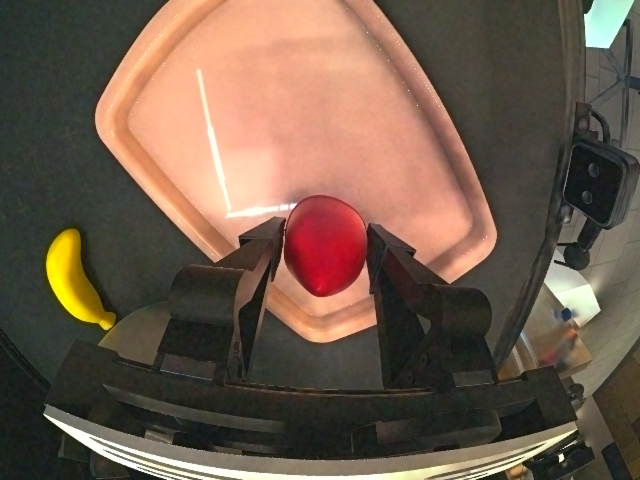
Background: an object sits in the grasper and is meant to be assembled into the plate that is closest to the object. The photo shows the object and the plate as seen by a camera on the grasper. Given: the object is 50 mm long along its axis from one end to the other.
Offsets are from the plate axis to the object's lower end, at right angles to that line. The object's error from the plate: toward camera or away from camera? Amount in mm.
Away from camera, 30 mm.
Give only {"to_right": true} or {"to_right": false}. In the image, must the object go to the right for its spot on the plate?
{"to_right": false}
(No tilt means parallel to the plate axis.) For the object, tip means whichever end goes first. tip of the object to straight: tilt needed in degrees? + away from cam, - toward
-7°
